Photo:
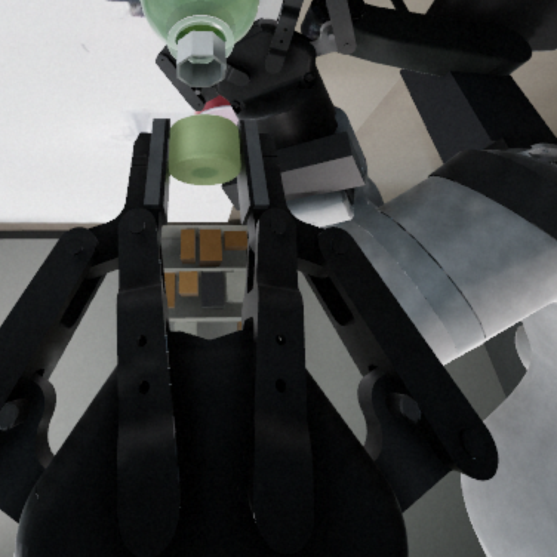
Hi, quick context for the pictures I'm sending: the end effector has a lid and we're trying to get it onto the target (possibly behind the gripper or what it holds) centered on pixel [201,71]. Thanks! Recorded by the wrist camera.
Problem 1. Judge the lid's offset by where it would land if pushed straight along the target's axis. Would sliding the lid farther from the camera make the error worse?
Yes
